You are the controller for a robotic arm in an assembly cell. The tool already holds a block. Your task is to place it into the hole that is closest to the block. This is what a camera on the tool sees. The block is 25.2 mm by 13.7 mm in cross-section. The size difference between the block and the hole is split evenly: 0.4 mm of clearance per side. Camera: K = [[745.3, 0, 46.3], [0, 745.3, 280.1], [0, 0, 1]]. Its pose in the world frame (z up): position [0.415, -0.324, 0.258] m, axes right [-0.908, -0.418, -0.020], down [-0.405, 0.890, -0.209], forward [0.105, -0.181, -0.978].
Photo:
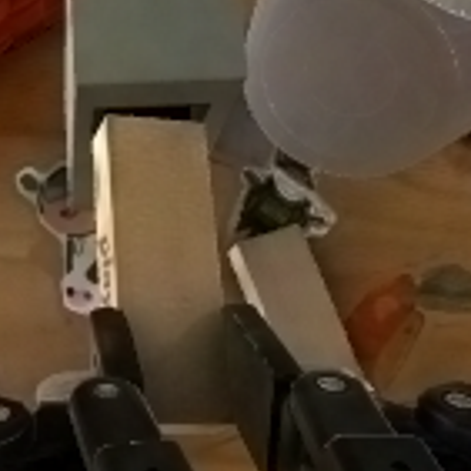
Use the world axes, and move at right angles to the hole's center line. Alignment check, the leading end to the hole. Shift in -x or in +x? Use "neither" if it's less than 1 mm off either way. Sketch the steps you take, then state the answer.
Move right ≈ 0.6 mm, along [-0.88, -0.45, 0.14]
Move away from the camera ≈ 15.4 mm, along [-0.12, -0.06, -0.99]
x: 0.6 × -0.88 + 15.4 × -0.12 = -2.4 mm
Final answer: -x
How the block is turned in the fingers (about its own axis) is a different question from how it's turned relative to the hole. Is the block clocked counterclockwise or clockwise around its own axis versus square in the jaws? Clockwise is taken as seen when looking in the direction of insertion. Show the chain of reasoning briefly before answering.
Across its leading end, its midline runs from (98, 128) to (194, 136)
Square in the fingers, that would run from (97, 132) to (197, 131)
So it's rolled about 10° clockwise
Final answer: clockwise
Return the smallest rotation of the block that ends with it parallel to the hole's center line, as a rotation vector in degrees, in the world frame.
[-7, -4, 1]
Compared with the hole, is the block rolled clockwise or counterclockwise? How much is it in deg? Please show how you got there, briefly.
Across its leading end, its midline runs from (98, 128) to (194, 136)
Matched to the hole, that would run from (97, 133) to (197, 130)
So it's rolled about 12° clockwise
Final answer: clockwise, 12°
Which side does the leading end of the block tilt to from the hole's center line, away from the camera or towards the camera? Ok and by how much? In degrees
away, 8°
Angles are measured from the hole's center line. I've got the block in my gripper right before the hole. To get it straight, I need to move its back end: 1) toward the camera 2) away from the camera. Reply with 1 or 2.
2
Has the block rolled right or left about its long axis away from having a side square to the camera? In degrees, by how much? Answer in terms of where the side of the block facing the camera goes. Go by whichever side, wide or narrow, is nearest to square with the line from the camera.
right, 20°
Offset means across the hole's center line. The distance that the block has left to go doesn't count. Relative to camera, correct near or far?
Far
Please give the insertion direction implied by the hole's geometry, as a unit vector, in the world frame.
[0.45, -0.89, 0.00]
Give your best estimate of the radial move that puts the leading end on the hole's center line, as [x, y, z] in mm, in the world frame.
[-2.5, -1.3, -15.2]
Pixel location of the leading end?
(147, 132)
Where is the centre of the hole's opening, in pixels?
(148, 119)
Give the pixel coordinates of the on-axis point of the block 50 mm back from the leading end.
(161, 323)
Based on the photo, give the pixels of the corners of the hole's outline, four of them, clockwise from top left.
(102, 109), (201, 105), (191, 128), (100, 131)
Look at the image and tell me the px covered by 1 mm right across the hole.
3.7
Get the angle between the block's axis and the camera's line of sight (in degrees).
59°
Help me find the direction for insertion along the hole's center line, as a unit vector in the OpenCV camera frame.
[-0.04, -0.98, 0.21]
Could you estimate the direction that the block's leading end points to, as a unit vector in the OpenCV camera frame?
[-0.02, -0.94, 0.34]
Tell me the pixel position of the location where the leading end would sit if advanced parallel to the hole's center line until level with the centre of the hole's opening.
(144, 94)
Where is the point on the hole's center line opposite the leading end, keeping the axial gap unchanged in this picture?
(151, 154)
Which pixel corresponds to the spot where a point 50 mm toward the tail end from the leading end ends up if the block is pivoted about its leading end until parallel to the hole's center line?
(160, 329)
